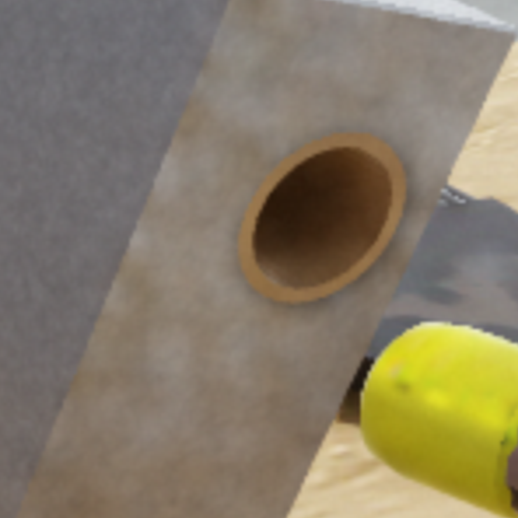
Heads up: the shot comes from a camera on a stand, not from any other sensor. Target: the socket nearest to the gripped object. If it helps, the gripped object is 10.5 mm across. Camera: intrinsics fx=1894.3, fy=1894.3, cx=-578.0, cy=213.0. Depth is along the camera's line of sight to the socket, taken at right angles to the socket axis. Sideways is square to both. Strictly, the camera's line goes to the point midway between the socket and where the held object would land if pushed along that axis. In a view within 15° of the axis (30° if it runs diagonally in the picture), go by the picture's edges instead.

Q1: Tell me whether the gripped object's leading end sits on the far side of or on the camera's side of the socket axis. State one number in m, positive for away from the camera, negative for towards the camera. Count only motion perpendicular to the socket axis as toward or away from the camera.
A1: -0.005
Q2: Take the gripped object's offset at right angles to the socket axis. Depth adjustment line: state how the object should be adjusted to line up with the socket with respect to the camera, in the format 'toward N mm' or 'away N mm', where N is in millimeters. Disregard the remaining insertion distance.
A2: away 5 mm
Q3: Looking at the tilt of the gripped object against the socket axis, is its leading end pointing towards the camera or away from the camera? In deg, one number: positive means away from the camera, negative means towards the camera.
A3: -7
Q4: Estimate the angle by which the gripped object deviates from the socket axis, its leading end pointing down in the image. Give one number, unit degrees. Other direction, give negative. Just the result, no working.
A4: 14
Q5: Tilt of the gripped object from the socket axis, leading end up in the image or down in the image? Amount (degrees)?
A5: 14° down
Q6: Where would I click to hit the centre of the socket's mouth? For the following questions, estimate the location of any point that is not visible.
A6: [322, 219]
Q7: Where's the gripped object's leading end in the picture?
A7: [397, 388]
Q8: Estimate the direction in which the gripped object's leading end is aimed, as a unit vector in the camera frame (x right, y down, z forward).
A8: [-0.46, -0.26, 0.85]
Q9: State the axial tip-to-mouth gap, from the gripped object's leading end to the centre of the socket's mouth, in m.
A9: 0.018
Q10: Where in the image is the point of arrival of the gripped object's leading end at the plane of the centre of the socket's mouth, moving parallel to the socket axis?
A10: [227, 265]
